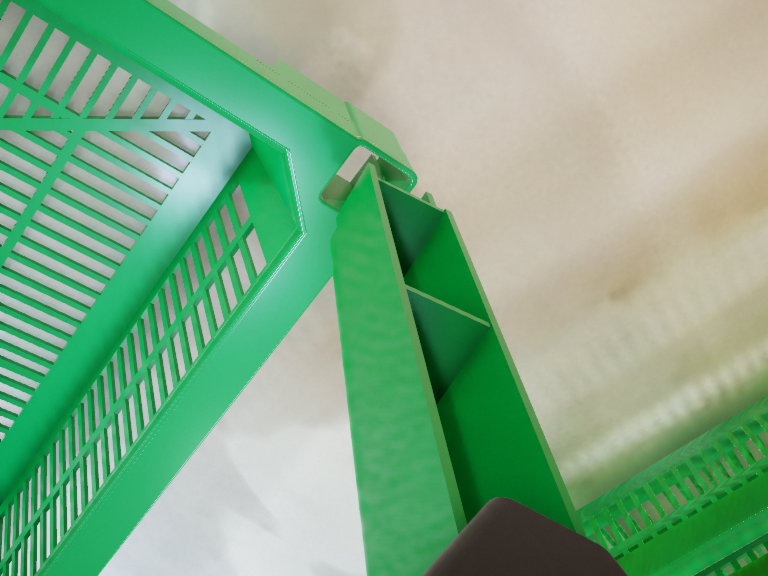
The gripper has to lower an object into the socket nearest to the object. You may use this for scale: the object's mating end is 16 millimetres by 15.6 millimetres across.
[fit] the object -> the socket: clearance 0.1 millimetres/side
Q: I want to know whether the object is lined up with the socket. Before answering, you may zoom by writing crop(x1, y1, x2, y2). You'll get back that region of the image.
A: crop(200, 80, 520, 400)
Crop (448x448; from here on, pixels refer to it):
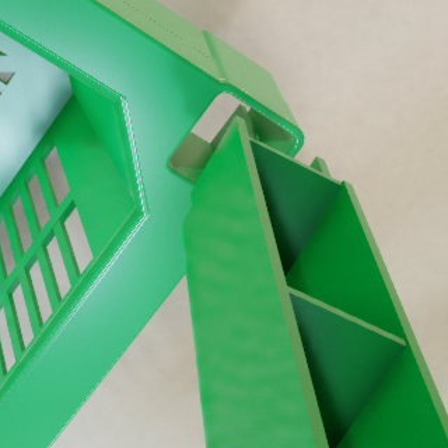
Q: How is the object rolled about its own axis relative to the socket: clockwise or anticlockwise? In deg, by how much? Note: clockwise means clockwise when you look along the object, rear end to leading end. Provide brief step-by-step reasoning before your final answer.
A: Across its leading end, its midline runs from [210, 157] to [298, 200]
Matched to the socket, that would run from [213, 152] to [295, 205]
So it's rolled about 7° anticlockwise
So: 7° anticlockwise
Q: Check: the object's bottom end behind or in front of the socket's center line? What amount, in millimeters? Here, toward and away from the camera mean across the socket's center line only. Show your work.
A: Leading end at [255, 179], socket at [232, 152]
Gap along the axis ≈ 16.8 mm
Pushed straight in, it lands at [237, 135]
Its miss has a component of 14.7 px toward the viewer
Scale that way ≈ 5.5 px/mm
Offset = 14.7 / 5.5 = 2.7 mm
So: 2.7 mm in front
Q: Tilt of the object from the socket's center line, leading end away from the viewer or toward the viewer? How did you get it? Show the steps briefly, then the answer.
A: If it were straight, the object would be seen about 28° from end-on
It's seen about 24° from end-on
Its rear end leans 28 - 24 = 4° toward the viewer, so its leading end points away from the viewer
So: away
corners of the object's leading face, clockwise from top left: [235, 114], [324, 159], [273, 241], [185, 199]
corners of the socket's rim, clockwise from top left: [222, 89], [299, 139], [242, 212], [164, 166]
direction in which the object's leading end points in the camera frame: [-0.10, -0.47, 0.87]
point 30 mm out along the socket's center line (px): [264, 238]
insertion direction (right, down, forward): [-0.17, -0.51, 0.84]
